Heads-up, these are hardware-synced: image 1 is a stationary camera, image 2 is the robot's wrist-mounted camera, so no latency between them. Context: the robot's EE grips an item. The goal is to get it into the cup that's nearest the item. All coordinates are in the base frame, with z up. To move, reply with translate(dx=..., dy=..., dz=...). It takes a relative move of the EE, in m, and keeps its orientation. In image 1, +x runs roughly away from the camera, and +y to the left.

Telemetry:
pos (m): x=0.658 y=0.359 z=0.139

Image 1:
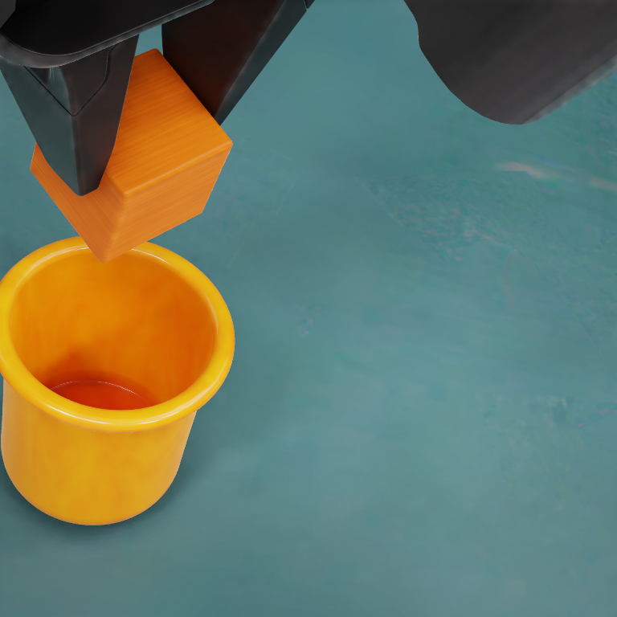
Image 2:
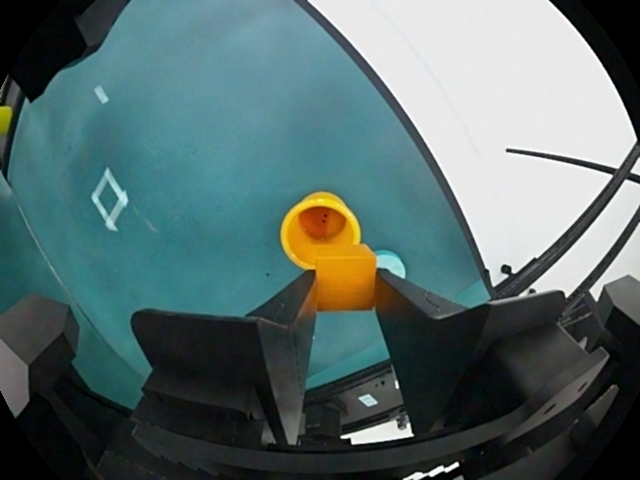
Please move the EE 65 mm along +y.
translate(dx=0.000, dy=0.065, dz=0.000)
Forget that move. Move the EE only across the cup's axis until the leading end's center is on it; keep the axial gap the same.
translate(dx=0.014, dy=-0.005, dz=0.000)
